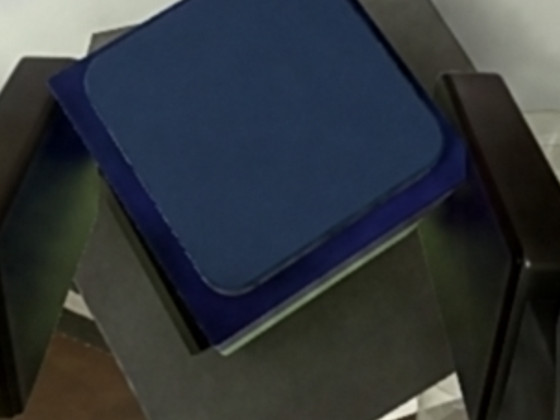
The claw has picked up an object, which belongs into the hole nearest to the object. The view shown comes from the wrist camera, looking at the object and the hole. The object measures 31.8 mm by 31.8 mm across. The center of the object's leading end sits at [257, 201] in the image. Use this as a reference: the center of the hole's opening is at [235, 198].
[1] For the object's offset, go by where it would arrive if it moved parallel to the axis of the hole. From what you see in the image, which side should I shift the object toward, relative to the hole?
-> The left
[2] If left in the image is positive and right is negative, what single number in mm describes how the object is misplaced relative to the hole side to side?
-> -3.2 mm
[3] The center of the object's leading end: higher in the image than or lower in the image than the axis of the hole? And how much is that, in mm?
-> lower, 0.6 mm
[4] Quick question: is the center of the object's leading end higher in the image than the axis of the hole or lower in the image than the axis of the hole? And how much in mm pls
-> lower, 0.6 mm
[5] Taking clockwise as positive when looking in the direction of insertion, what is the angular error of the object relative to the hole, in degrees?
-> -3°
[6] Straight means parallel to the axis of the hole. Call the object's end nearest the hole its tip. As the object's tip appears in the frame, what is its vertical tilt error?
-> Tip tilted down
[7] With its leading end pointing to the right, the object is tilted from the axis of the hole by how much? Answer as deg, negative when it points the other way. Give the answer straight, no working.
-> 0
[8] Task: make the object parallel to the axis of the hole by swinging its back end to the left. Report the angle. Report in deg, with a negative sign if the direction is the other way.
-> 0
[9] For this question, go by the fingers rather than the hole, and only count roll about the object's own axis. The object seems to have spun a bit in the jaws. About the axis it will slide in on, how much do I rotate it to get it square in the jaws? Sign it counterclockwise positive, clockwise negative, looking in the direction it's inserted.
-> -35°
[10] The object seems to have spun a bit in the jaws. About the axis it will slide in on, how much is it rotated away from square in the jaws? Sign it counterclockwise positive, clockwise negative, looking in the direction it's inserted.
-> 35°
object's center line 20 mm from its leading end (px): [259, 167]
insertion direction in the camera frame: [-0.01, 0.19, 0.98]
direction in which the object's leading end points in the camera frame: [-0.01, 0.25, 0.97]
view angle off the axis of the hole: 8°
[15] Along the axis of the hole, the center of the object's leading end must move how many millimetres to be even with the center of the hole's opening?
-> Can't tell exactly when looking along the axis: about 0 to 6 mm. A look from the side would help.
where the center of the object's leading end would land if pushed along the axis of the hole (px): [257, 202]
